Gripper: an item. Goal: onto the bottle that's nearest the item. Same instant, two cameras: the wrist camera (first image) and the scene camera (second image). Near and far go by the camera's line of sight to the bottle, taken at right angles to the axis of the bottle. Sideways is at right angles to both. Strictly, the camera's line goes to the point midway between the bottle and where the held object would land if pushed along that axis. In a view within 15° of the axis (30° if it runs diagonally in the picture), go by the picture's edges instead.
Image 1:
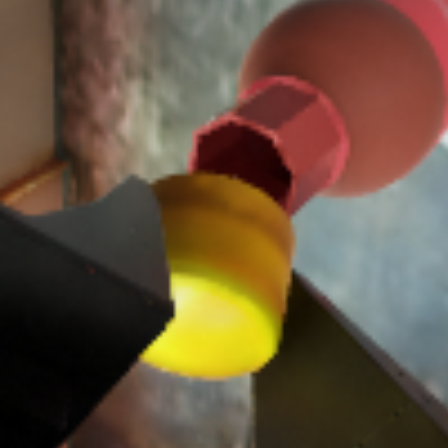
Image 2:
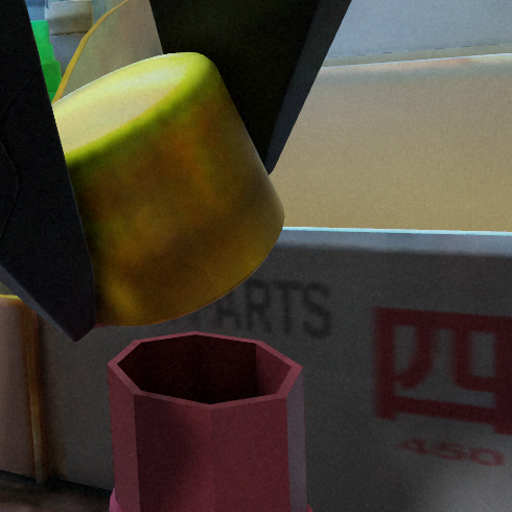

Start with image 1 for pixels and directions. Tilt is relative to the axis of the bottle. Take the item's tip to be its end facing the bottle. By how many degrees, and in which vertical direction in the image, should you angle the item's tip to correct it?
26.5° down

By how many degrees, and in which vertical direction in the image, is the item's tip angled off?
26.5° up

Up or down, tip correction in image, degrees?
Down 26.5°

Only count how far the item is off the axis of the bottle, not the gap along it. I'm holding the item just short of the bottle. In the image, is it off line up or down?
down

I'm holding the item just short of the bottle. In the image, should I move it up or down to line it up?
up
